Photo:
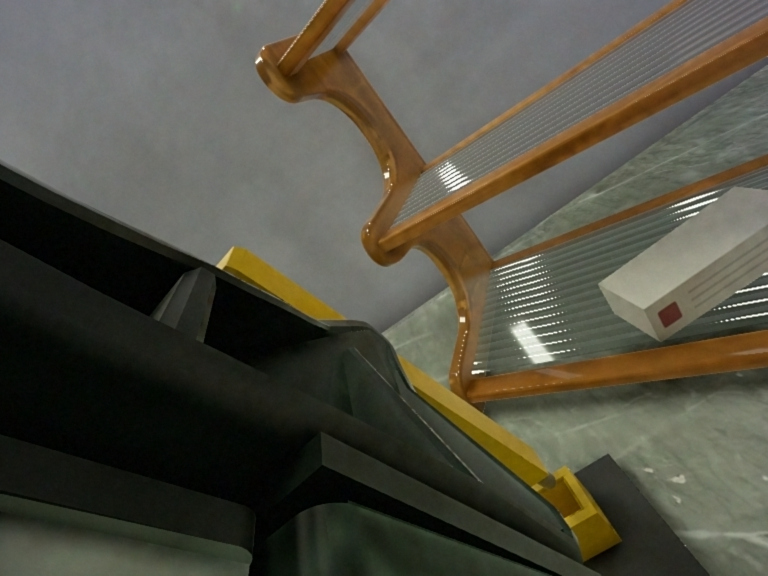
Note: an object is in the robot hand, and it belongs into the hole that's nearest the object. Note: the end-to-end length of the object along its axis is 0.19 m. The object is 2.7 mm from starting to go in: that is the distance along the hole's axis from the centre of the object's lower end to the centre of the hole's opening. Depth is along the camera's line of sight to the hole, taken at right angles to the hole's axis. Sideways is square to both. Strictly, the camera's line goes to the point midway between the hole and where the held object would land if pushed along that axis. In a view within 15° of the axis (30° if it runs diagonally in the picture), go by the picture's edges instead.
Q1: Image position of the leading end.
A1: (550, 482)
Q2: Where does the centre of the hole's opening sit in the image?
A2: (558, 500)
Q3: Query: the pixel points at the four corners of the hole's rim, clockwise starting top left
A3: (535, 493), (563, 477), (583, 508), (552, 525)
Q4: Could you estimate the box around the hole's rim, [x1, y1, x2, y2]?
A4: [535, 477, 583, 525]
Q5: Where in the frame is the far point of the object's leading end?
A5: (545, 477)
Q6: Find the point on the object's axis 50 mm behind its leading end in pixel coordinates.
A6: (499, 449)
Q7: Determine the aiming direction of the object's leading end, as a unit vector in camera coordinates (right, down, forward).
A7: [0.69, 0.55, 0.47]
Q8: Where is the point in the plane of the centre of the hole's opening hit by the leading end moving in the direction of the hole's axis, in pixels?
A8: (553, 485)
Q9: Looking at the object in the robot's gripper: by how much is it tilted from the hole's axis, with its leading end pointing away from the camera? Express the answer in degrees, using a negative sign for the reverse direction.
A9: 7
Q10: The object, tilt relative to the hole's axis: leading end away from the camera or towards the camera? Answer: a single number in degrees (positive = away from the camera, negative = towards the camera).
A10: 7
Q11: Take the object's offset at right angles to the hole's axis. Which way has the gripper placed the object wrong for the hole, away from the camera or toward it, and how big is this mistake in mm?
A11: Away from the camera, 6.8 mm.
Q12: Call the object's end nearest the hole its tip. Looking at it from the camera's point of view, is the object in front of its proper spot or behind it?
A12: behind
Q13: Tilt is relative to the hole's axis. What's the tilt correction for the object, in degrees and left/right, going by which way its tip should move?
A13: 9° left
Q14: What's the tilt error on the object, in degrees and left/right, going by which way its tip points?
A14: 9° right
